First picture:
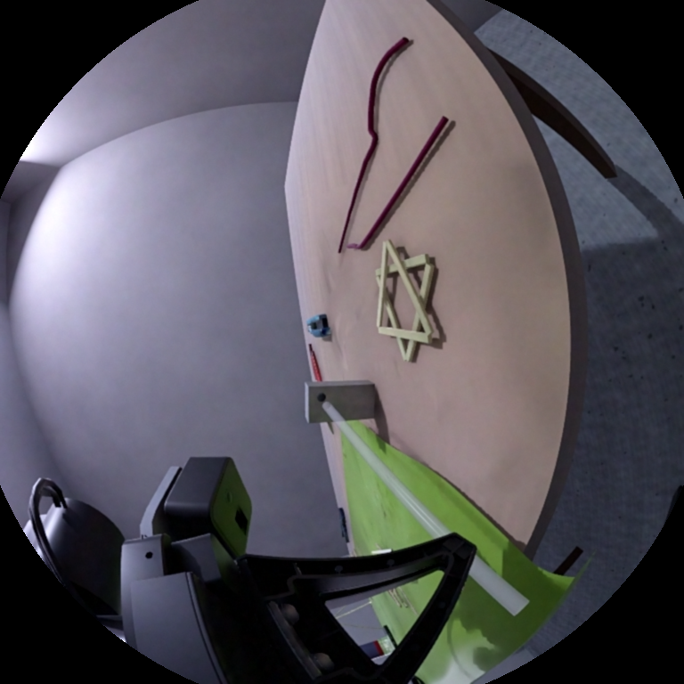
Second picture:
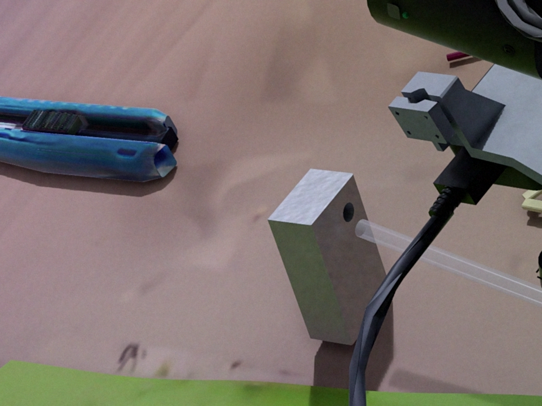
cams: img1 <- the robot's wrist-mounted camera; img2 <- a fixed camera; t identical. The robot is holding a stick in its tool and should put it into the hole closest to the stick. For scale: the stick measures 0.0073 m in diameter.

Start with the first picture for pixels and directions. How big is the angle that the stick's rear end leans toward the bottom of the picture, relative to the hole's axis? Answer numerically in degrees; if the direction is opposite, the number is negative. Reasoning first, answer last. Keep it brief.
Leading end at [326, 405]
50 mm back along its center line: [350, 434]
If it were straight, that would be at [341, 425]
The difference has a component of 10.2 px toward the bottom of the picture
At about 1.33 px/mm, that's 10.2 / 1.33 = 7.7 mm
Its rear end leans asin(7.7 / 50) = 9° that way, so its leading end points toward the top of the picture
Answer: +9

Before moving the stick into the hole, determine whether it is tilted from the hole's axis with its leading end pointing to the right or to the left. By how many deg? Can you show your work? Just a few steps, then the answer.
Leading end at [326, 405]
50 mm back along its center line: [350, 434]
If it were straight, that would be at [341, 425]
The difference has a component of 9.2 px to the right
At about 1.42 px/mm, that's 9.2 / 1.42 = 6.5 mm
Its rear end leans asin(6.5 / 50) = 7° that way, so its leading end points to the left
Answer: left, 7 degrees

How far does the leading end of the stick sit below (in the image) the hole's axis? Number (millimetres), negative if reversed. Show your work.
Leading end at [326, 405], hole at [321, 397]
Gap along the axis ≈ 8.1 mm
Pushed straight in, it lands at [324, 402]
Its miss has a component of 5.7 px toward the bottom of the picture
Scale that way ≈ 1.08 px/mm
Offset = 5.7 / 1.08 = 5.3 mm
Answer: +5.3
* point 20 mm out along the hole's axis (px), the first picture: [326, 403]
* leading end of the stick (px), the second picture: [360, 227]
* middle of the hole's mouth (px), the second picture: [348, 212]
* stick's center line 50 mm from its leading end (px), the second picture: [461, 266]
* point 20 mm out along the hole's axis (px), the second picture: [390, 217]
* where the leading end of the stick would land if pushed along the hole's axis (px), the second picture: [344, 225]
